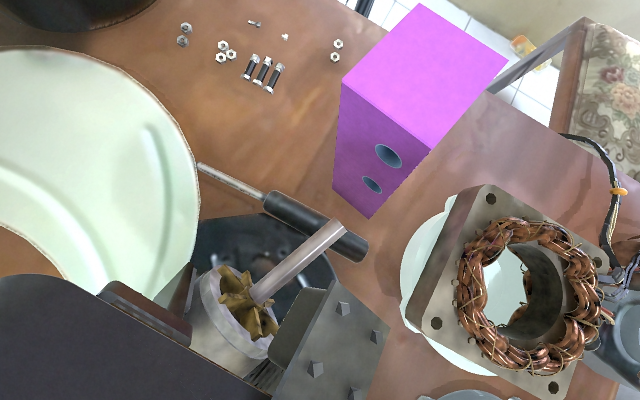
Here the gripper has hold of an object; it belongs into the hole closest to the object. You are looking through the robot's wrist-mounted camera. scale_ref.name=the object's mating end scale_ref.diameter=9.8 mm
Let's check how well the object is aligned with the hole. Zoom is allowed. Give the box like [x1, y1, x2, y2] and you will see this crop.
[290, 150, 420, 280]
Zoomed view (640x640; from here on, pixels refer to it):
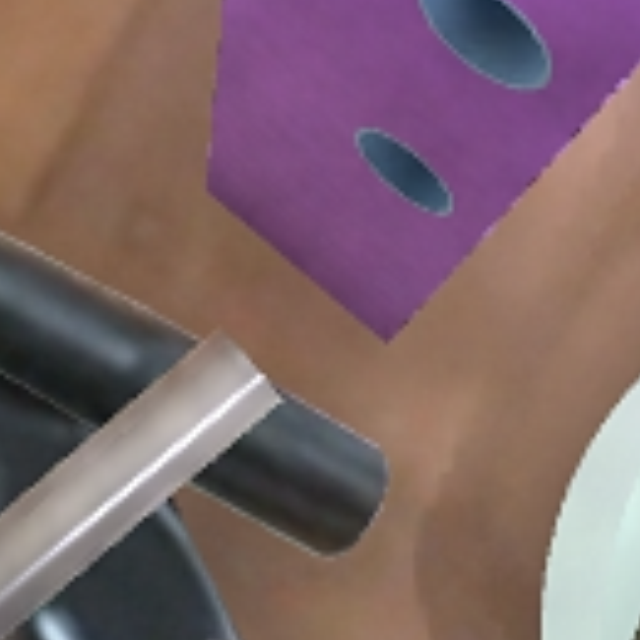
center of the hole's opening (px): [403, 171]
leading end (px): [251, 363]
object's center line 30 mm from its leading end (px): [31, 550]
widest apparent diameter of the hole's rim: 115 px
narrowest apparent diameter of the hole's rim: 38 px
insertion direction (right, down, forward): [0.67, -0.72, 0.17]
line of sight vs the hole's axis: 71 degrees

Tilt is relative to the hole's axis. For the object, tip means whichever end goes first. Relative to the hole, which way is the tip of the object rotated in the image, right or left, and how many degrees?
Right, 8 degrees

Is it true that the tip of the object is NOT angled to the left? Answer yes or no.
yes

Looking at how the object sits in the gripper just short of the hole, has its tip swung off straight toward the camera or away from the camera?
Its tip has swung 8° toward the camera.

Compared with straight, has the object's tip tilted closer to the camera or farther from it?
Closer to the camera.

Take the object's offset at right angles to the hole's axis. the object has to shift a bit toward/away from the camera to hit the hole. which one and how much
toward, 5.1 mm

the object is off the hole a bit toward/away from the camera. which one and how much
away, 5.1 mm
